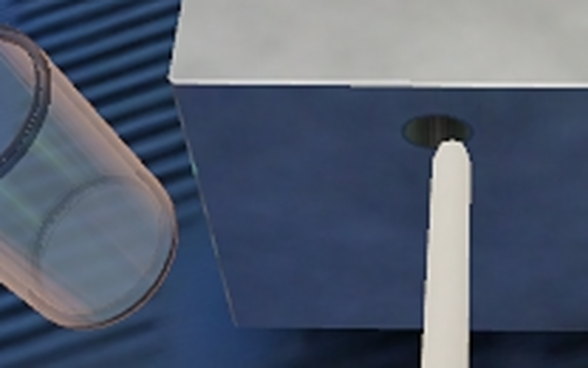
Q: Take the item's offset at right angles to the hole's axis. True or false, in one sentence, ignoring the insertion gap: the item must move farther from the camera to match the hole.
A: True, it must move farther from the camera.
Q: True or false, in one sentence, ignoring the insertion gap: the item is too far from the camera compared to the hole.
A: False, it is not too far from the camera.
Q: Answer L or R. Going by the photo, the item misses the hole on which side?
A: R
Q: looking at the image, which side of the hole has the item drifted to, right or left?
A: right
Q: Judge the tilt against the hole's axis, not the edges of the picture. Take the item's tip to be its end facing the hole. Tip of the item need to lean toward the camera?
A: Yes
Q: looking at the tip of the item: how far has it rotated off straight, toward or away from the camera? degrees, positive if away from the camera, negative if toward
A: +6.4°
